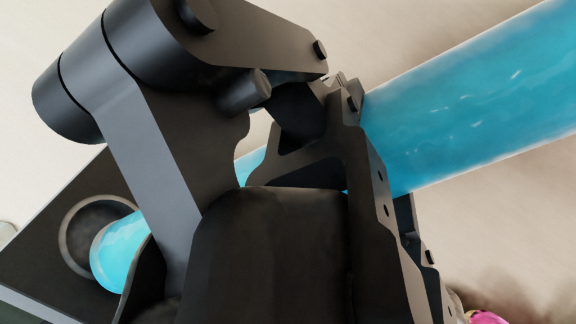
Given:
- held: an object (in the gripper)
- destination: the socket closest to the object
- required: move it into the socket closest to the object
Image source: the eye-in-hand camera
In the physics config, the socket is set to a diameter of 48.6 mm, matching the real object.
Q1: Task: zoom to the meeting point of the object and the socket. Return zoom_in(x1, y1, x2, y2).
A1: zoom_in(0, 94, 230, 324)
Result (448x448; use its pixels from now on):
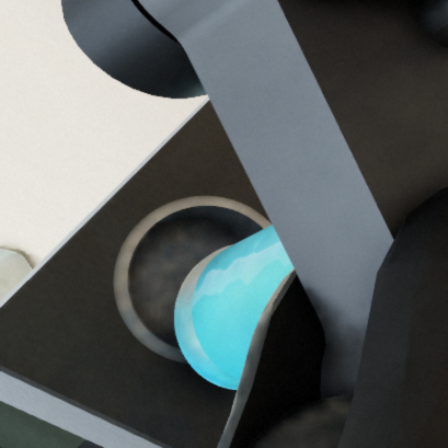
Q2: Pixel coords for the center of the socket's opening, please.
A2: (213, 275)
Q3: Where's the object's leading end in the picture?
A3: (244, 316)
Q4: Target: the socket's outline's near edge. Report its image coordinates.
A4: (134, 310)
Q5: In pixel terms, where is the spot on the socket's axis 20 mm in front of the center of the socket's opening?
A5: (244, 259)
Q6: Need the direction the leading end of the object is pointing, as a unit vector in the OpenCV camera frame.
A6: [-0.83, 0.40, 0.39]
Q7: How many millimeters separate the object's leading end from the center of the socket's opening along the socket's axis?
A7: 4 mm
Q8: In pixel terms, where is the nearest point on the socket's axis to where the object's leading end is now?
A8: (219, 272)
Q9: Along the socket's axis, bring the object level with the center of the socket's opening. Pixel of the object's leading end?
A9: (238, 319)
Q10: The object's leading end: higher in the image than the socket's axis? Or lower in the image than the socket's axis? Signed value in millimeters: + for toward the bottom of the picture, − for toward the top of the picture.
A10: 17
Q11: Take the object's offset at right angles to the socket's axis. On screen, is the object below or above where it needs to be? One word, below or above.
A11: below
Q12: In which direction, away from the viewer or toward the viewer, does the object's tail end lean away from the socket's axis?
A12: Away
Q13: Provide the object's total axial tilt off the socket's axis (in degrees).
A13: 7°
